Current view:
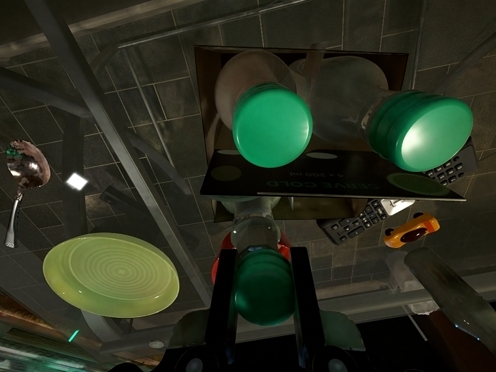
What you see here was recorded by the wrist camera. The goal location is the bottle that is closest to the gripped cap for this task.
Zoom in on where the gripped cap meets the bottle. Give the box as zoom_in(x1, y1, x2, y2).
zoom_in(210, 230, 320, 340)
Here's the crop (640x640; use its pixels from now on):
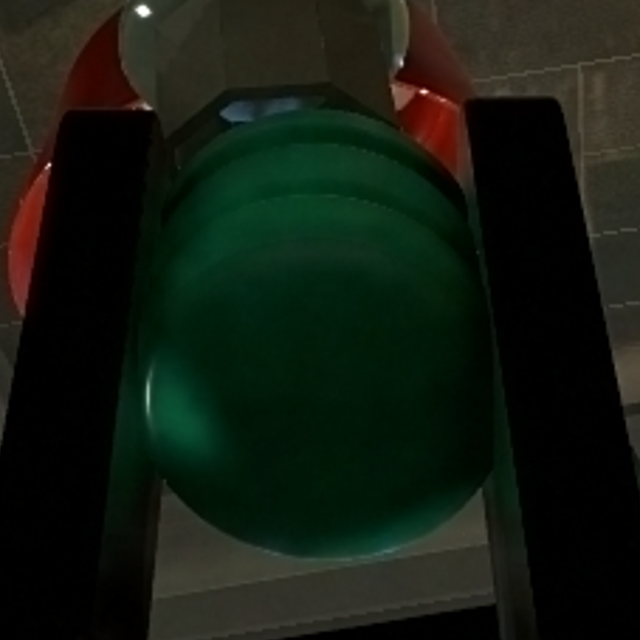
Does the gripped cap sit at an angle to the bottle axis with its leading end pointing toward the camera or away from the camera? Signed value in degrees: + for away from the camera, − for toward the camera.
20
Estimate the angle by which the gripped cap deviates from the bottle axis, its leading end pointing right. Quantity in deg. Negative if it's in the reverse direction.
4
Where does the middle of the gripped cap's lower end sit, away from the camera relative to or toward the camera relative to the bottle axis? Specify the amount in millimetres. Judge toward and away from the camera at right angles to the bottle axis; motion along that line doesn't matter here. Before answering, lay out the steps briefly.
Leading end at x=316, y=256, bottle at x=279, y=172
Gap along the axis ≈ 5.2 mm
Pushed straight on, it lands at x=309, y=202
Its miss has a component of 33.6 px away from the camera
Scale that way ≈ 8.28 px/mm
Offset = 33.6 / 8.28 = 4.1 mm
Answer: away, 4.1 mm
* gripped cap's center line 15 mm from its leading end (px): x=318, y=391
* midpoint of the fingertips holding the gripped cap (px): x=314, y=188
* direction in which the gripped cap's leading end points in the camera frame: [0.07, -0.20, 0.98]
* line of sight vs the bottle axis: 50°
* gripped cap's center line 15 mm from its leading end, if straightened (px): x=342, y=445
